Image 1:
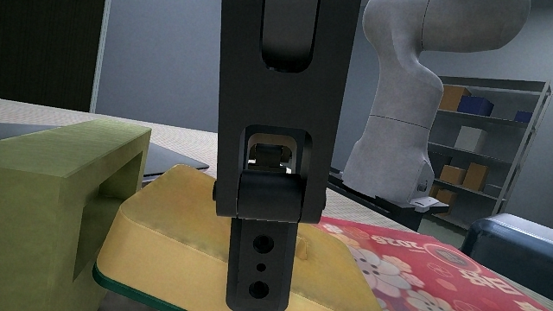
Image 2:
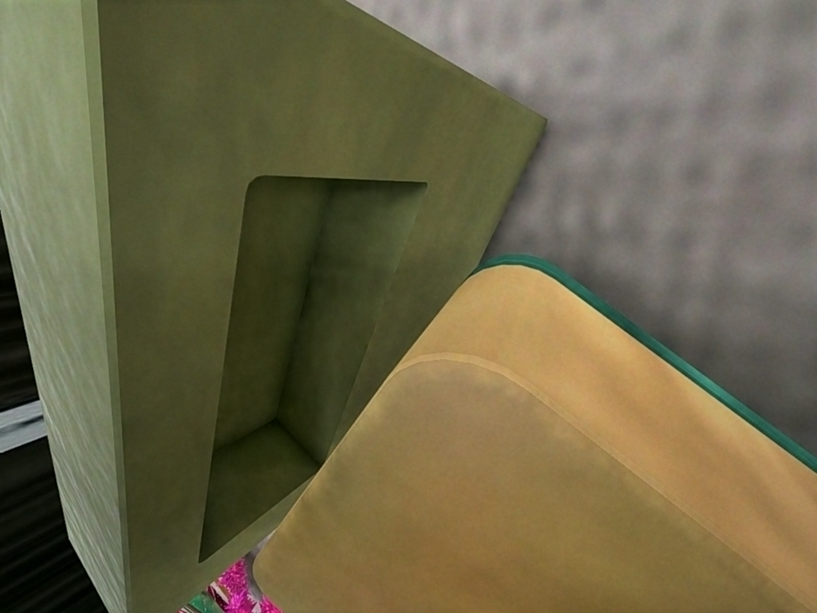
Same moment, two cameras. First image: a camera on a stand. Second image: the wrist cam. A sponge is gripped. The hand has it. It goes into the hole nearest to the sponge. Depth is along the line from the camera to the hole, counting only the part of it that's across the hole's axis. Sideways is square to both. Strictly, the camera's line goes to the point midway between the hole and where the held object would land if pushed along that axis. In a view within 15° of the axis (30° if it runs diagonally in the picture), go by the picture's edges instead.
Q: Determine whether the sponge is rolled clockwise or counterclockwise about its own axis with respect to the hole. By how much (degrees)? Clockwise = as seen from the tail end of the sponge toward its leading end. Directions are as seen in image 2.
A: counterclockwise, 3 degrees
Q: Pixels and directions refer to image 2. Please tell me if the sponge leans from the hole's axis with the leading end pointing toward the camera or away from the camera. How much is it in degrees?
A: toward, 16 degrees
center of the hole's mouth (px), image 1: [117, 199]
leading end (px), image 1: [142, 204]
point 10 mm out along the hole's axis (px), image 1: [141, 202]
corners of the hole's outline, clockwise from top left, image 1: [84, 196], [143, 149], [134, 200], [71, 284]
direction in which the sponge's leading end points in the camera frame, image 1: [-0.88, -0.45, -0.12]
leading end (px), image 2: [352, 428]
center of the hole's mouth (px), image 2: [303, 391]
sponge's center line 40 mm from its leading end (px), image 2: [562, 598]
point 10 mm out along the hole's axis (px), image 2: [344, 430]
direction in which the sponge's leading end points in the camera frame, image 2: [-0.79, -0.60, 0.09]
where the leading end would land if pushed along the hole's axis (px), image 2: [308, 386]
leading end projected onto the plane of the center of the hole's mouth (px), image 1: [117, 200]
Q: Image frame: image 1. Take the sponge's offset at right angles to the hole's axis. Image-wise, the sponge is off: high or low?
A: Low
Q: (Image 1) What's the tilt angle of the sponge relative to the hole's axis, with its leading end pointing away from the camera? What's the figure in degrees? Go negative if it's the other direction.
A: +4
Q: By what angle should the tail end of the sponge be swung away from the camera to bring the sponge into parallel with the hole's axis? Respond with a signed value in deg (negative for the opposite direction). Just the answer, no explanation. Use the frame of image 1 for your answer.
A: +4
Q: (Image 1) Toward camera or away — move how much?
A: 1 mm toward the camera.
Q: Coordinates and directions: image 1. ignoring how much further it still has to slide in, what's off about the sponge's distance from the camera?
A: it's too far
